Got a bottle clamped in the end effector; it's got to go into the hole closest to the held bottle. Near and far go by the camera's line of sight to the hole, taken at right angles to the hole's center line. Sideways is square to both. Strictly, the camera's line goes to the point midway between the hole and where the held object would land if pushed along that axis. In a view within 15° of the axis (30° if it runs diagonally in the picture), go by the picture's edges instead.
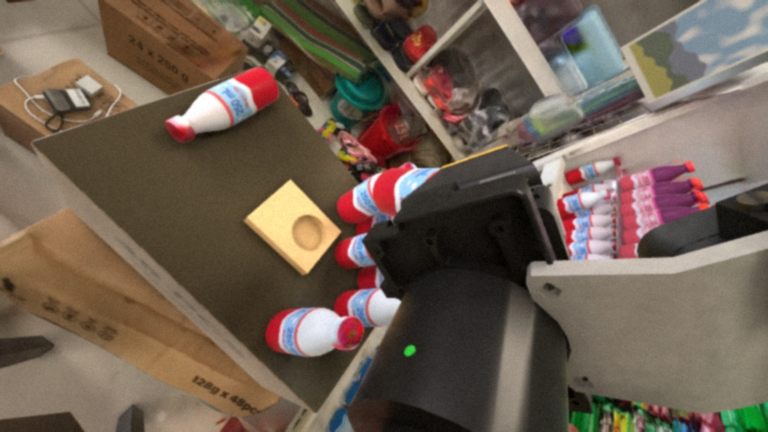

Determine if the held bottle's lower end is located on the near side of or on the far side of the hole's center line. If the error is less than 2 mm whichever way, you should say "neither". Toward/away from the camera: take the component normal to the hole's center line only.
far side

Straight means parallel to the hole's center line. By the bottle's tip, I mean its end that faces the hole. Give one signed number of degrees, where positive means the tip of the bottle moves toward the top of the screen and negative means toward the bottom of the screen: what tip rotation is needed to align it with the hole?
-17

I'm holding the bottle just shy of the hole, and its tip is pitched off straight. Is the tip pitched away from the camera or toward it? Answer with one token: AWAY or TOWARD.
AWAY

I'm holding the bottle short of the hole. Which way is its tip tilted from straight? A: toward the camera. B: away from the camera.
B

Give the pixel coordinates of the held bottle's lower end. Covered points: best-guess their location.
(392, 191)

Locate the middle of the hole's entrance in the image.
(309, 232)

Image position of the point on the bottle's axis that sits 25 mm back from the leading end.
(405, 193)

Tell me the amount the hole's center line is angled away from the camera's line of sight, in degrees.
28°

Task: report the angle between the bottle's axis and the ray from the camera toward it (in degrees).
29°

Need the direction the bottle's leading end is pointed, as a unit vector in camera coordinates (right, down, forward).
[-0.45, -0.14, 0.88]

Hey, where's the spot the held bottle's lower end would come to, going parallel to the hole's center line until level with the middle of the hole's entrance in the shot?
(325, 228)
